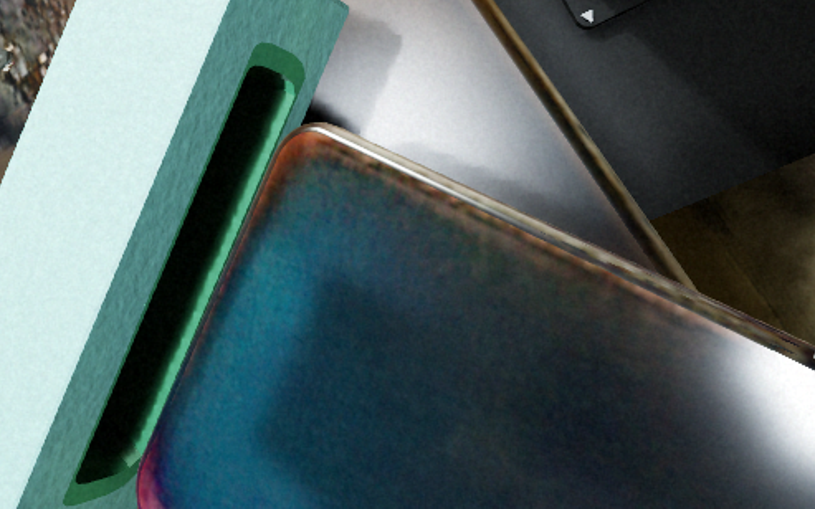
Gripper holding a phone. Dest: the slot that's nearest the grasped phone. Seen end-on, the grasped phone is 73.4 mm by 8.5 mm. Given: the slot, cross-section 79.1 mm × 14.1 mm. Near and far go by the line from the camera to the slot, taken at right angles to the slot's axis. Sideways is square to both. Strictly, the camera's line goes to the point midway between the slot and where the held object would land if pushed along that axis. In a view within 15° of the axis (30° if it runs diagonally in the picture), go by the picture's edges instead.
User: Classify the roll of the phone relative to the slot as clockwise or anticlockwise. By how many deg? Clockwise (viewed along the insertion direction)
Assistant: Clockwise, 1 deg
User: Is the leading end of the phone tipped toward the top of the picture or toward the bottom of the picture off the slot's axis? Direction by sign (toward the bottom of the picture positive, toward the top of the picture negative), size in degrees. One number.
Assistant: 0
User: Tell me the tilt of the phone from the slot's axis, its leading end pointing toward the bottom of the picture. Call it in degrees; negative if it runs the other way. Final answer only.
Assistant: 0
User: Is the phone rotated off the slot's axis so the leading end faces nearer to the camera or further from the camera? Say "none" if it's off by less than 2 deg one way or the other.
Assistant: none
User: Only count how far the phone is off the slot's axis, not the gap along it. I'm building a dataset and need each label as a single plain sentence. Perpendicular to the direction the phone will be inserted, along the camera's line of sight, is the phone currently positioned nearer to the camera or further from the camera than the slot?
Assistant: It is positioned further from the camera.
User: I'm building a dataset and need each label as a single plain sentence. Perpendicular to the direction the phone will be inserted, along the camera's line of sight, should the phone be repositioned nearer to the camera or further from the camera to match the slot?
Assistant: It should be repositioned nearer to the camera.
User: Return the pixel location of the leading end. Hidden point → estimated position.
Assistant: (219, 304)
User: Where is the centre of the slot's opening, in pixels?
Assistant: (190, 277)
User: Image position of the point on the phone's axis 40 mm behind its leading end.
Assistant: (407, 460)
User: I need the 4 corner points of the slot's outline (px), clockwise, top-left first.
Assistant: (251, 60), (300, 82), (136, 467), (71, 487)
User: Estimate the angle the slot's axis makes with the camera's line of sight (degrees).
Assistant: 51 deg
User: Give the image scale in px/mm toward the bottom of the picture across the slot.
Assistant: 5.9
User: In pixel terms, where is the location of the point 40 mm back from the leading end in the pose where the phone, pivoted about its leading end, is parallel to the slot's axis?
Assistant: (408, 459)
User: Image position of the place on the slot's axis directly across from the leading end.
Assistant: (214, 297)
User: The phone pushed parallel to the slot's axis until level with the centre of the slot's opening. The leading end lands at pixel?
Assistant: (194, 285)
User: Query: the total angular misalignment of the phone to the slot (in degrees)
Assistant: 0 deg
